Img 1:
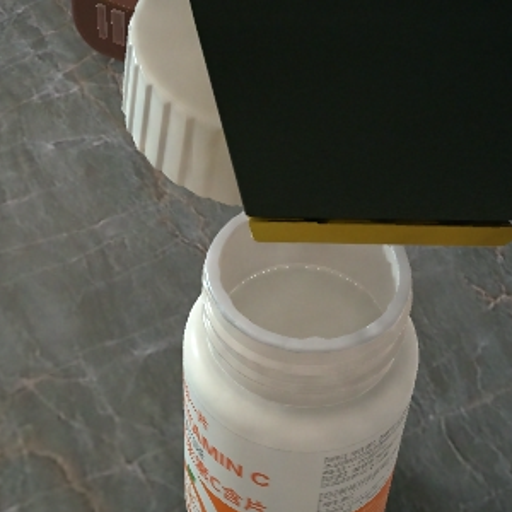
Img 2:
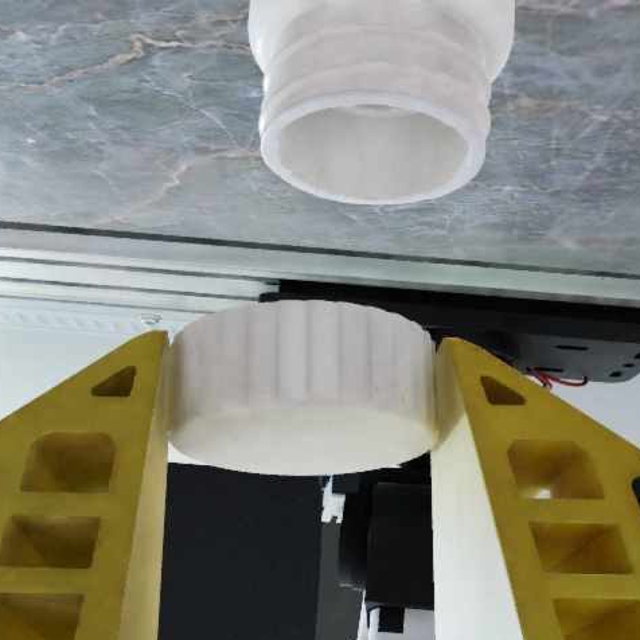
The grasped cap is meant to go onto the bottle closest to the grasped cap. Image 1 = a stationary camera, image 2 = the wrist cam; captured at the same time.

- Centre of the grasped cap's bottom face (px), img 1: (253, 108)
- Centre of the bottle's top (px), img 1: (308, 268)
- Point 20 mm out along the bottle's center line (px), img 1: (317, 187)
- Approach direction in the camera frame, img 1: [0.02, 0.65, 0.76]
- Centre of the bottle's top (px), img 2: (371, 157)
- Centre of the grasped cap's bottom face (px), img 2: (302, 354)
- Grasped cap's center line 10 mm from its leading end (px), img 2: (302, 414)
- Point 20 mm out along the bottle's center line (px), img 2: (364, 274)
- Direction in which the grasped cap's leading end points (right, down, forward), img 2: [0.00, -0.92, 0.39]
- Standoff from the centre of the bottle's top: 31 mm
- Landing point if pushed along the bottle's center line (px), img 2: (317, 179)
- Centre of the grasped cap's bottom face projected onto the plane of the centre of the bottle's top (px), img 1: (247, 238)
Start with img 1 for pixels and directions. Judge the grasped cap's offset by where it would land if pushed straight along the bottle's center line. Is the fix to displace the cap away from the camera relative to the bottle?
No
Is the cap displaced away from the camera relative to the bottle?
Yes
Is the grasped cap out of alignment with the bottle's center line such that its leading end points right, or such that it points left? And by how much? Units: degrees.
6° left
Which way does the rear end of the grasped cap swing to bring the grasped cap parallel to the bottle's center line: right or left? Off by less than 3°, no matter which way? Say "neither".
Left
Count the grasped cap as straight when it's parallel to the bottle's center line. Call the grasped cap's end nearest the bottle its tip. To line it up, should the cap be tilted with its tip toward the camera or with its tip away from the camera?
Tilt it 3° with its tip toward the camera.
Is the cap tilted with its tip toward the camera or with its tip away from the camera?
It's tilted 3° with its tip away from the camera.
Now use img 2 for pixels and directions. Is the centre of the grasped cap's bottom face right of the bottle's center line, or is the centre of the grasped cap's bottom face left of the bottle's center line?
Left
